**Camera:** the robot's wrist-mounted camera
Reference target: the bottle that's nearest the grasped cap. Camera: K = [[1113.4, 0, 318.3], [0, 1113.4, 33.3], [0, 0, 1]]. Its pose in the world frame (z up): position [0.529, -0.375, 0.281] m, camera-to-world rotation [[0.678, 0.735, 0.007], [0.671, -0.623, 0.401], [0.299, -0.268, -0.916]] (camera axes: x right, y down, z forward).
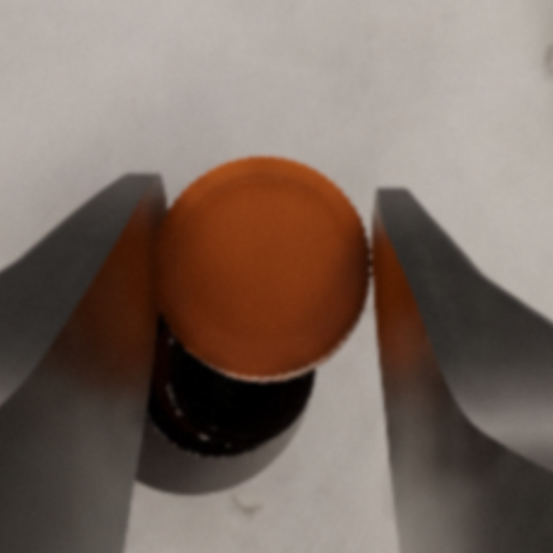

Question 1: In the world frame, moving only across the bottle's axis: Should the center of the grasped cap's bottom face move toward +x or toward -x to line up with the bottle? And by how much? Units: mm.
10.5 mm +x
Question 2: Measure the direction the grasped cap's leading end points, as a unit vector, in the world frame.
[0.22, 0.19, -0.96]
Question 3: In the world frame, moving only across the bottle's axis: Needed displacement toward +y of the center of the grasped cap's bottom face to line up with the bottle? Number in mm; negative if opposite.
-7.4
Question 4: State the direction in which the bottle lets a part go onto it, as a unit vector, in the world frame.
[0.00, 0.00, -1.00]
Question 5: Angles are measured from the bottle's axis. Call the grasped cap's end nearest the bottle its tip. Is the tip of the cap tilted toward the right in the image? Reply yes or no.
yes
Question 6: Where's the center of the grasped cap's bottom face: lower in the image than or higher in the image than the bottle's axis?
higher
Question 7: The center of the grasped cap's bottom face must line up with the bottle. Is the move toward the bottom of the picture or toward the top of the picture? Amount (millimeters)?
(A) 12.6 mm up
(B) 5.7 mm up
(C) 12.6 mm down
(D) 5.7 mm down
C
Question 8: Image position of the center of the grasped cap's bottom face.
(266, 274)
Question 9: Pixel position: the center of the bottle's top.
(243, 366)
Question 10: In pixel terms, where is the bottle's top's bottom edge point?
(242, 447)
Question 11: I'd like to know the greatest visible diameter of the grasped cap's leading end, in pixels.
210
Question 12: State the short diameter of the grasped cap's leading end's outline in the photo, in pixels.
204
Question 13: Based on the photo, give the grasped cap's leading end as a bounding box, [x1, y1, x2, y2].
[163, 172, 368, 381]
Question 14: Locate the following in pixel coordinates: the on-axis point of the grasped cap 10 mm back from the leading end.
(263, 267)
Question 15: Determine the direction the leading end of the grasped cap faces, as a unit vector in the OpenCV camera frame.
[-0.01, 0.30, 0.96]
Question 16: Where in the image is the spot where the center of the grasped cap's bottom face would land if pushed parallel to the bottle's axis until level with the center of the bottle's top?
(231, 283)
